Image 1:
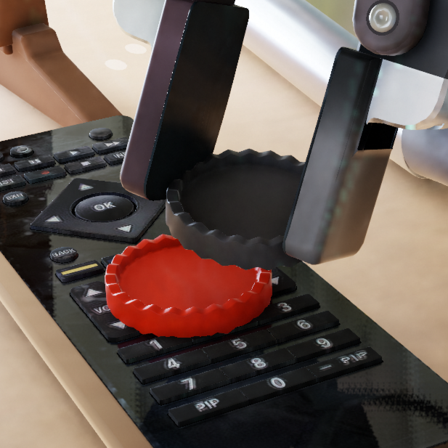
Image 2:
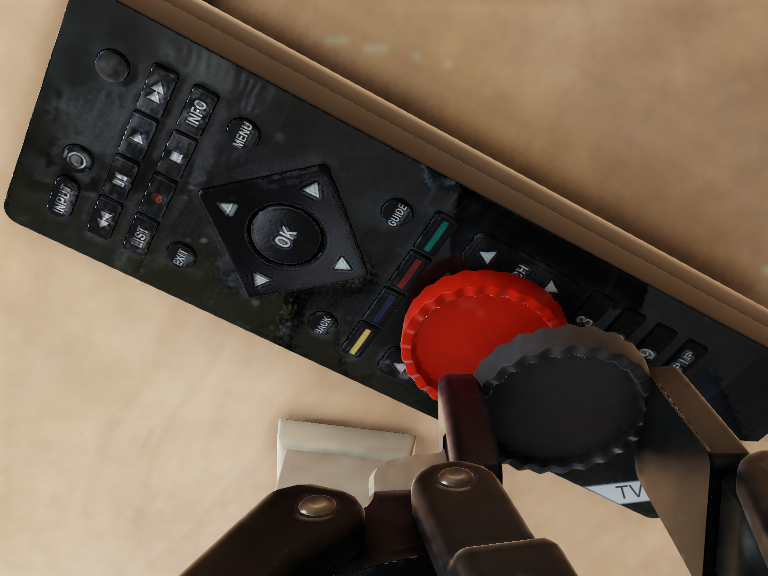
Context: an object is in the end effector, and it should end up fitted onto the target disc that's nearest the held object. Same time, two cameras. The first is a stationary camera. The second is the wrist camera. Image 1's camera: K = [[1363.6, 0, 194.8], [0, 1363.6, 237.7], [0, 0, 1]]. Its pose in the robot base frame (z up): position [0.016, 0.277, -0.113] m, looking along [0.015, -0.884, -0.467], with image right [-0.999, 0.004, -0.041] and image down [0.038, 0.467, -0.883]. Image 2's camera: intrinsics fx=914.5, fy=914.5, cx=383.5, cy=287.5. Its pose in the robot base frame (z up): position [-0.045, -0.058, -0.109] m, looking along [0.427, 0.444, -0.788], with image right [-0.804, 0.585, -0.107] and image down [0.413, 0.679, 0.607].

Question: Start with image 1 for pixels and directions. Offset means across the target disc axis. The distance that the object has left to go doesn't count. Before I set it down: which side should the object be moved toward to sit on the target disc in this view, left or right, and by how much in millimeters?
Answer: Left, 13 millimeters
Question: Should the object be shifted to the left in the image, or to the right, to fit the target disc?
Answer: It should be shifted to the left.
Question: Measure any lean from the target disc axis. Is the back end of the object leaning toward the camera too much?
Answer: Yes
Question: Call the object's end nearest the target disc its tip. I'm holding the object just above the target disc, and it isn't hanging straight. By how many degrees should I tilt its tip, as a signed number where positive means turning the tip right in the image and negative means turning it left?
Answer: 4°
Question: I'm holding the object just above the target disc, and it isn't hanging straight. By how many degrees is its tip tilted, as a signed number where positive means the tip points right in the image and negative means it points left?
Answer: -4°
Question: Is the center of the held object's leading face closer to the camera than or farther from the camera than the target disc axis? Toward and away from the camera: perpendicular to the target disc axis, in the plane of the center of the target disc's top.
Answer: Closer
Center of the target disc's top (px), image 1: [187, 269]
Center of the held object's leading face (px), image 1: [252, 221]
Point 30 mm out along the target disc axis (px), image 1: [180, 129]
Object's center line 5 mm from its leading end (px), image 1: [253, 199]
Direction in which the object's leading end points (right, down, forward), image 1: [-0.03, 0.83, 0.56]
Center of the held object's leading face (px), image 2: [556, 389]
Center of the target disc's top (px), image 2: [484, 354]
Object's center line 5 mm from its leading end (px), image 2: [560, 410]
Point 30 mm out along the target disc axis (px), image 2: [480, 472]
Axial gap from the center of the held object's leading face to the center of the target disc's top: 12 mm
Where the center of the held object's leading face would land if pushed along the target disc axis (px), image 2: [553, 344]
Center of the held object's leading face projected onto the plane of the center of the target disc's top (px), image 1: [253, 278]
